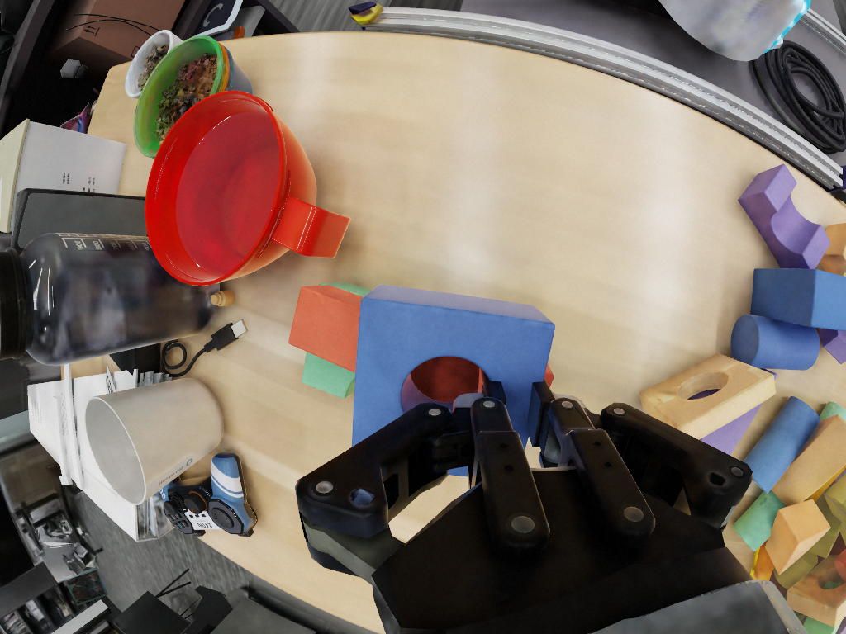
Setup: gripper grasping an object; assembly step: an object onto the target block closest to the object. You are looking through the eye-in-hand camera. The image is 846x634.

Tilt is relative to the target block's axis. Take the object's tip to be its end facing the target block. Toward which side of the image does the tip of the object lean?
Left

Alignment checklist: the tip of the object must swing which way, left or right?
right

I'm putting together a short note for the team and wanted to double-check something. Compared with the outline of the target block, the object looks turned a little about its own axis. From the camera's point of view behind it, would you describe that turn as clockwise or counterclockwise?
Counterclockwise

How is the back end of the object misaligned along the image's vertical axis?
Tilted down

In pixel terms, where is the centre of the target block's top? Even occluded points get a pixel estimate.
(409, 361)

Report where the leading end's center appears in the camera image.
(447, 367)

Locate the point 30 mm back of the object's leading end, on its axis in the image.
(447, 394)

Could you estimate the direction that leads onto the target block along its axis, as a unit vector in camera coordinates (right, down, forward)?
[0.21, -0.11, 0.97]

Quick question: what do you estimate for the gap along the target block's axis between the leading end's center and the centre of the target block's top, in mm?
11.4 mm

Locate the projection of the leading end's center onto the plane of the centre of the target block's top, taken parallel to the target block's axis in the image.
(450, 362)

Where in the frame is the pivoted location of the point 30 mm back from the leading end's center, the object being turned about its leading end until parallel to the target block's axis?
(436, 385)
